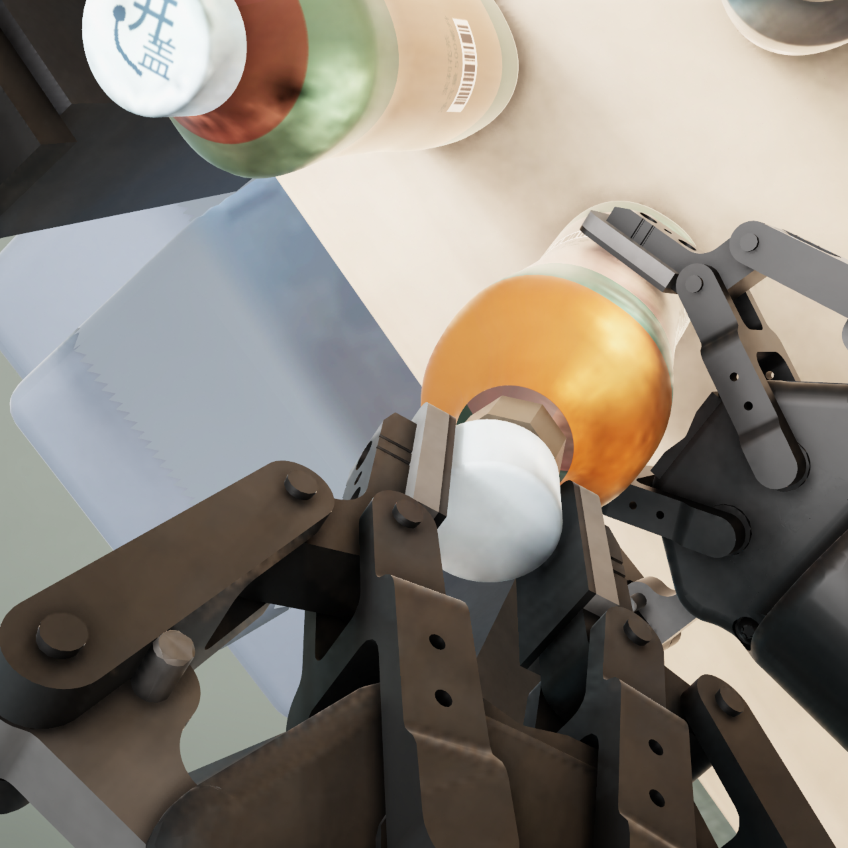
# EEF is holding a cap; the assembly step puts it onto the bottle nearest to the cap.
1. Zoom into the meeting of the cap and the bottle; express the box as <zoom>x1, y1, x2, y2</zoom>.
<zoom>390, 390, 610, 610</zoom>
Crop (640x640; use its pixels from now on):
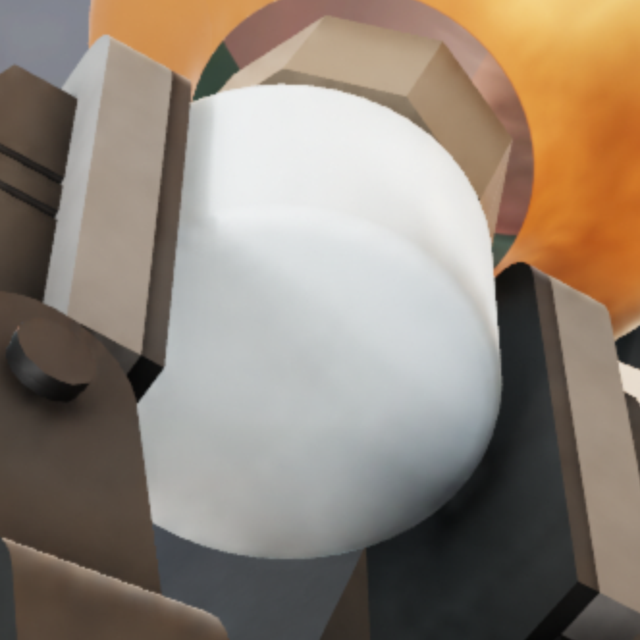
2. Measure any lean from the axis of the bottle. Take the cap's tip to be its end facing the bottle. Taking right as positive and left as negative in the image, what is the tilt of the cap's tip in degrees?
-14°
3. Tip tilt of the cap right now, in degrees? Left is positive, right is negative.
+14°
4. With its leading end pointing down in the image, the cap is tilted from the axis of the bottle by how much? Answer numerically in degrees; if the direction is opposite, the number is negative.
-11
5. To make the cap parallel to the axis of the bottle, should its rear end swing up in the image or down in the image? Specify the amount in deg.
Up, 11°
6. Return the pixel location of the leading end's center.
[285, 253]
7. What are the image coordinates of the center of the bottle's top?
[320, 222]
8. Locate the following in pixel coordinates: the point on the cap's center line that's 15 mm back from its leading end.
[280, 379]
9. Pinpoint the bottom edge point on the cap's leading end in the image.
[281, 414]
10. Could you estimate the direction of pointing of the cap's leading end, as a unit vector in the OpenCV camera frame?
[0.08, -0.52, 0.85]
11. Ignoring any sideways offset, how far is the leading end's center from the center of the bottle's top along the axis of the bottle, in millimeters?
7 mm
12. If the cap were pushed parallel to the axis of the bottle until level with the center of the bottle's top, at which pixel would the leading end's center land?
[308, 219]
